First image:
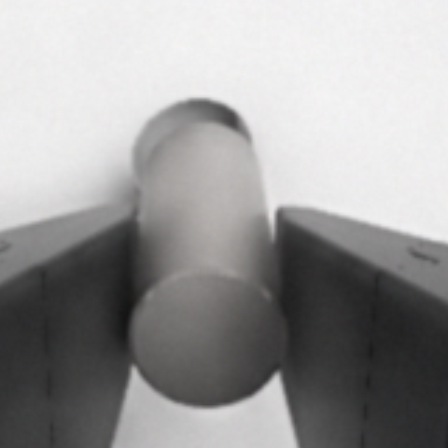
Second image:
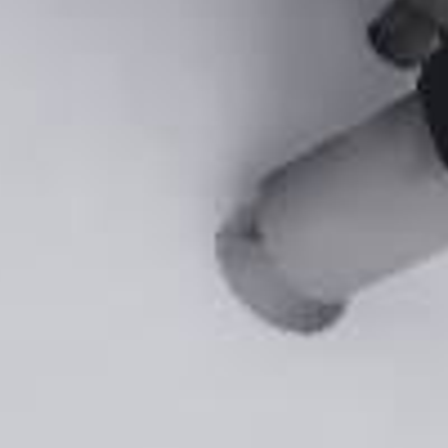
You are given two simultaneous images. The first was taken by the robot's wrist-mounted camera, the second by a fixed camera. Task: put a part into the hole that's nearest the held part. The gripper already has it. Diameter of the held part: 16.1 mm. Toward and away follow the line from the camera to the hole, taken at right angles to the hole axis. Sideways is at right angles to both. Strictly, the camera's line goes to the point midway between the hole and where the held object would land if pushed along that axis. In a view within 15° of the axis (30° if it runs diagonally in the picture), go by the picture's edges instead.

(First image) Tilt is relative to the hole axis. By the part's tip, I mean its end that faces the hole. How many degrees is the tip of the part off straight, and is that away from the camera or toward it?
15.1°, away from the camera
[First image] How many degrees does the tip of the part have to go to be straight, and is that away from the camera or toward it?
15.1°, toward the camera
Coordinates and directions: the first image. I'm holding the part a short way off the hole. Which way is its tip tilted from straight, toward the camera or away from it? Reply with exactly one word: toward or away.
away
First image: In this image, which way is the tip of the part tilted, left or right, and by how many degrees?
Right, 8.2 degrees
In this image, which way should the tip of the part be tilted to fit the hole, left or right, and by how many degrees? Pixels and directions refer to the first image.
Left, 8.2 degrees
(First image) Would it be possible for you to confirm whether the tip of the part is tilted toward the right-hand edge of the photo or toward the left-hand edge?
It is tilted toward the right-hand edge.
